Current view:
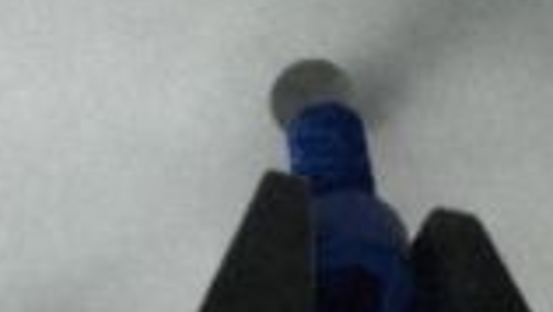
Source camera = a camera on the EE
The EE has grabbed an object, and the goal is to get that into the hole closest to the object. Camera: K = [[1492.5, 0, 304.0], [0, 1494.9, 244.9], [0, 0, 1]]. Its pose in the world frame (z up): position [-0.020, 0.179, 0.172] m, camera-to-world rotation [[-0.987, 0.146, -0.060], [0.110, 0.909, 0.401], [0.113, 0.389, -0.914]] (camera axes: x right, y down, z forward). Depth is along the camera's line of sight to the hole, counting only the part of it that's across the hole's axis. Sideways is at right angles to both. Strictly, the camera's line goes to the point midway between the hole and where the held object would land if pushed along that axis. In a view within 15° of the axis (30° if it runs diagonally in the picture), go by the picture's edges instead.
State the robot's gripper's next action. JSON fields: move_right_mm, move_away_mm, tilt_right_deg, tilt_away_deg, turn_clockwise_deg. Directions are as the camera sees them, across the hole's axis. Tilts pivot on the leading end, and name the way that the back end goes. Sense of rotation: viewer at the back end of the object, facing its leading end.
{"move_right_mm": 0.1, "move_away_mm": -3.1, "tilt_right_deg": 7, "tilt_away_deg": -10, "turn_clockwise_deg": 0}

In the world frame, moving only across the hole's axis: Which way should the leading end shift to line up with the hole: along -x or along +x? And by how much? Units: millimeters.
+x, 0.7 mm

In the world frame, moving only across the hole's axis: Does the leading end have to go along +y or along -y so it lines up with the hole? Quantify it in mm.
-y, 3.1 mm

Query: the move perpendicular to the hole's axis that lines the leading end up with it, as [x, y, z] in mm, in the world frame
[0.7, -3.1, 0.0]

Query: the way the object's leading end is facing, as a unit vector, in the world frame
[-0.07, -0.20, -0.98]

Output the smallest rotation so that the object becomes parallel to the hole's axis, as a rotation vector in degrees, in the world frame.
[12, -4, 0]
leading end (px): x=325, y=132
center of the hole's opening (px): x=313, y=100
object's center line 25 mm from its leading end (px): x=345, y=272
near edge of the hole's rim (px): x=298, y=62
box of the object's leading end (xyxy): [286, 99, 363, 165]
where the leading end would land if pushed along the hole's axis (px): x=322, y=126
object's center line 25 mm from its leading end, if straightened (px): x=360, y=221
